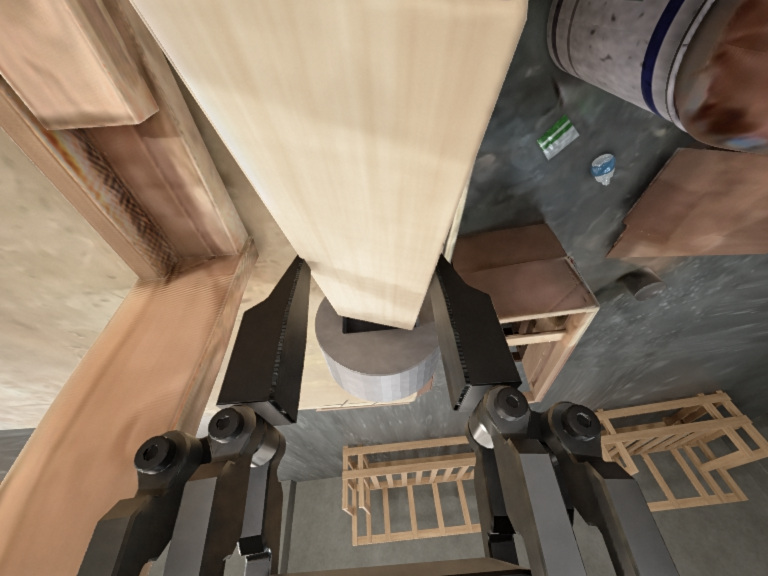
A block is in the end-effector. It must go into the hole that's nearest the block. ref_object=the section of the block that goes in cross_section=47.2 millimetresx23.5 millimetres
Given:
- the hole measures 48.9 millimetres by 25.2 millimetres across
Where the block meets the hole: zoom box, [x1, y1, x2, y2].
[190, 0, 620, 430]
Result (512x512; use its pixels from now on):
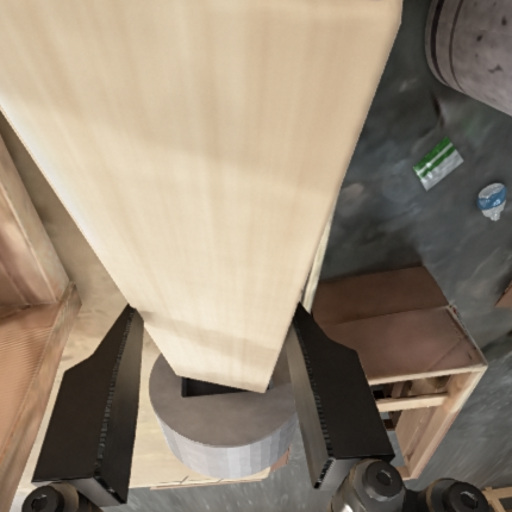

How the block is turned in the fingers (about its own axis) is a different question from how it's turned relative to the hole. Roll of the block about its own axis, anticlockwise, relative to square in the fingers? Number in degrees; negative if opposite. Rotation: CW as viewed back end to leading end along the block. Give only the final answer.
-16

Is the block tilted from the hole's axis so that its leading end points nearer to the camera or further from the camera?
further

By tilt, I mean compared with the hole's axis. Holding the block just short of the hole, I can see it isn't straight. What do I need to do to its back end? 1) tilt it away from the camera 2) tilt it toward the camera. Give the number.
1

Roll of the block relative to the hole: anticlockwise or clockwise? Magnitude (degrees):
18° clockwise

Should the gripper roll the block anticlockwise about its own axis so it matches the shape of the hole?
yes

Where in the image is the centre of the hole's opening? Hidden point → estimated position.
(226, 374)

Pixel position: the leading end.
(224, 363)

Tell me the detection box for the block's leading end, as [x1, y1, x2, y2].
[175, 334, 272, 393]

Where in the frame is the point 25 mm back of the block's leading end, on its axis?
(222, 347)

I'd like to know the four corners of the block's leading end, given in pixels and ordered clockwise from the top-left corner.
(187, 334), (272, 351), (265, 393), (175, 375)

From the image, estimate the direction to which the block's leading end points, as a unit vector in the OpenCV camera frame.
[0.02, 0.34, 0.94]

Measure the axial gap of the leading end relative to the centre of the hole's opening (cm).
0.97

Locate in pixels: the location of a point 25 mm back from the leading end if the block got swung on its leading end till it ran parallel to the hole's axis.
(221, 329)

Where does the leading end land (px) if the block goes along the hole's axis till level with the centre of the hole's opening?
(225, 374)

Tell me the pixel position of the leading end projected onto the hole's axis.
(225, 363)

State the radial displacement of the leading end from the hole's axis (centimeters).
0.02
